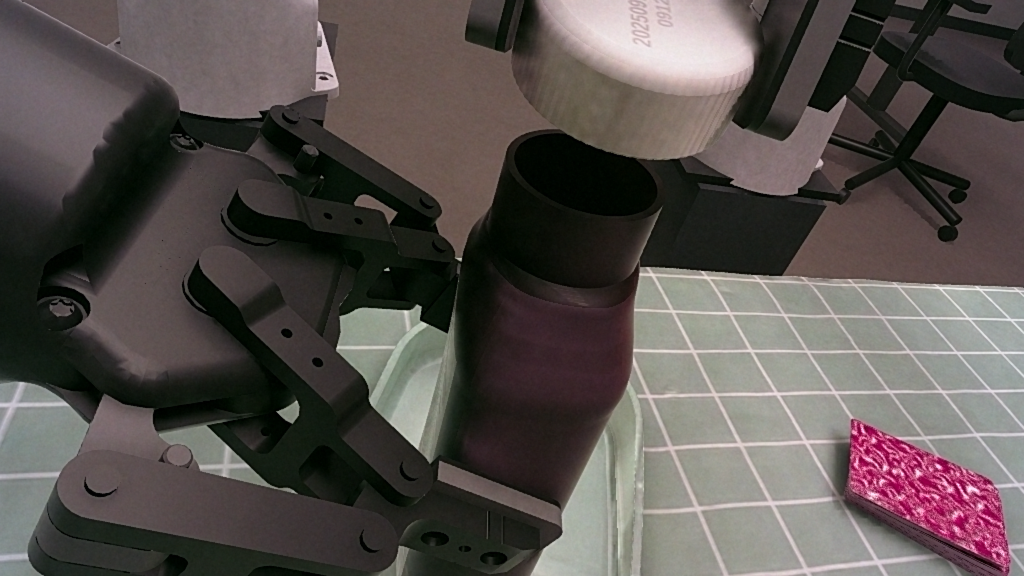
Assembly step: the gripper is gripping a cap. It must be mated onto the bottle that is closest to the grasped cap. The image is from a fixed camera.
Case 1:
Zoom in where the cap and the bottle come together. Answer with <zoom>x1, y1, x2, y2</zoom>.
<zoom>480, 0, 900, 420</zoom>
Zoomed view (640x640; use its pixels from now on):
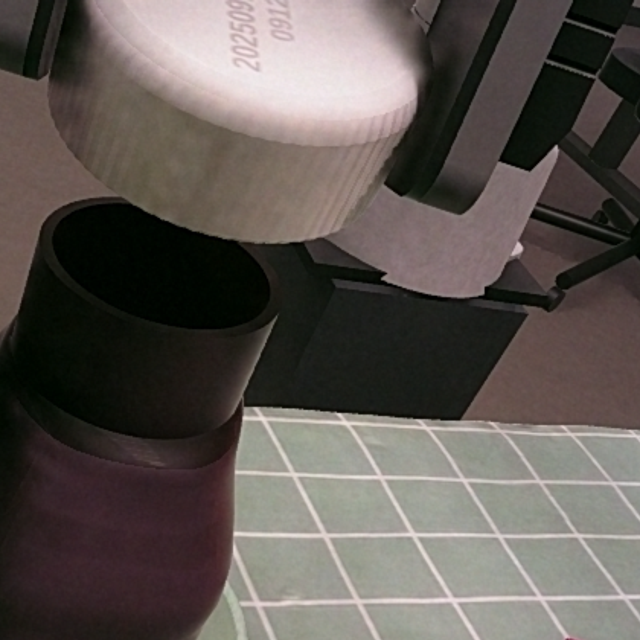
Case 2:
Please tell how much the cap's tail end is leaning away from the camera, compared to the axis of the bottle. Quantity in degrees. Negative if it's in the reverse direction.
-12
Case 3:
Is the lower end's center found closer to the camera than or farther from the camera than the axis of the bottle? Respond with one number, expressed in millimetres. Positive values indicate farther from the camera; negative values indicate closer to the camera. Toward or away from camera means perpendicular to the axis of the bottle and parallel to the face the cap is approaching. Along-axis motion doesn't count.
-5.1
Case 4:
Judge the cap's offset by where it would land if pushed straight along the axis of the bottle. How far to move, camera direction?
5.1 mm away from the camera.
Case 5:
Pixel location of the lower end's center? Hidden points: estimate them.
(215, 125)
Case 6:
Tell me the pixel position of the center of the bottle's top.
(162, 260)
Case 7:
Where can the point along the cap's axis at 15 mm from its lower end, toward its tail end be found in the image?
(259, 11)
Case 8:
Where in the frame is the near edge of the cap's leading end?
(178, 228)
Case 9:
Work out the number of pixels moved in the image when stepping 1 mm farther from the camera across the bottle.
3.5
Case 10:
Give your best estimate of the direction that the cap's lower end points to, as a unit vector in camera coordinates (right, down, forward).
[-0.20, 0.59, 0.78]
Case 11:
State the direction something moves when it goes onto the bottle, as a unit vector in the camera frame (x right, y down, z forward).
[-0.23, 0.74, 0.64]
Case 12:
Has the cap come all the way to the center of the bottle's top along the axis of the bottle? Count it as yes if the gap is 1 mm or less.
no
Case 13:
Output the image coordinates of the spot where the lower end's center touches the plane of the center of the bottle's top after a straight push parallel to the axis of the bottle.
(160, 279)
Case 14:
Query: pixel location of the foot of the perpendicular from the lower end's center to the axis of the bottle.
(216, 108)
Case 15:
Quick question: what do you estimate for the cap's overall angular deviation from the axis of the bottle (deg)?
12°
